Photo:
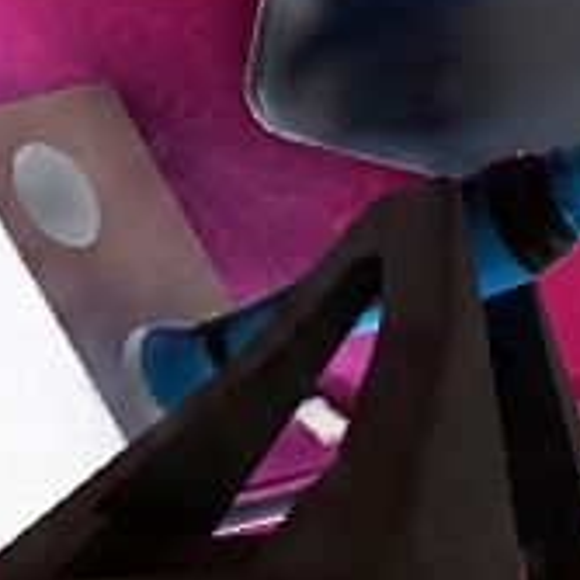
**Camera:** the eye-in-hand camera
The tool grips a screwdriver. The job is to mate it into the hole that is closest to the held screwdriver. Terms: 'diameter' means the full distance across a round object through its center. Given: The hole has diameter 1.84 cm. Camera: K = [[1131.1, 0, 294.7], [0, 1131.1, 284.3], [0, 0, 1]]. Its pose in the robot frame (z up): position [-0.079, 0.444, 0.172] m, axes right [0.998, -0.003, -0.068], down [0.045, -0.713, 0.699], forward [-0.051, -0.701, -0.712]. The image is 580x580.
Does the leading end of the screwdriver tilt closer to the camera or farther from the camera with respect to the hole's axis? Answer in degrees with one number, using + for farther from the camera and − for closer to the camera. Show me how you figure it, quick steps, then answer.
If it were straight, the screwdriver would be seen about 55° from end-on
It's seen about 54° from end-on
Its rear end leans 55 - 54 = 1° closer to the camera, so its leading end points farther from the camera
Answer: 1

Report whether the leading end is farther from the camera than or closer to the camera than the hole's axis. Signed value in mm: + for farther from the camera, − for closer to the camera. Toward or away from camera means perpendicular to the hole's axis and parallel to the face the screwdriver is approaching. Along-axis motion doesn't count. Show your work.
Leading end at (175, 374), hole at (163, 379)
Gap along the axis ≈ 1.4 mm
Pushed straight in, it lands at (169, 377)
Its miss has a component of 6.3 px farther from the camera
Scale that way ≈ 3.6 px/mm
Offset = 6.3 / 3.6 = 1.8 mm
Answer: 1.8

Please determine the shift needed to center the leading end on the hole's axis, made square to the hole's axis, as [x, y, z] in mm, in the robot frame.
[-0.7, 0.9, 1.3]

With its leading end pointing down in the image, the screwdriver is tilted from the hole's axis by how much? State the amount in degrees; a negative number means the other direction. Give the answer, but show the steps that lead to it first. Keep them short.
Leading end at (175, 374)
50 mm back along its center line: (434, 256)
If it were straight, that would be at (434, 248)
The difference has a component of 7.2 px down in the image
At about 7.01 px/mm, that's 7.2 / 7.01 = 1.0 mm
Its rear end leans asin(1.0 / 50) = 1° that way, so its leading end points up in the image
Answer: -1

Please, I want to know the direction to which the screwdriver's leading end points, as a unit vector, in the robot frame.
[-0.80, -0.61, -0.03]
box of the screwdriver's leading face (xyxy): [137, 324, 211, 425]
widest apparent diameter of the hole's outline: 113 px
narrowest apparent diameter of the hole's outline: 67 px
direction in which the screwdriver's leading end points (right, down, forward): [-0.79, 0.37, 0.49]
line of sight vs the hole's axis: 54°
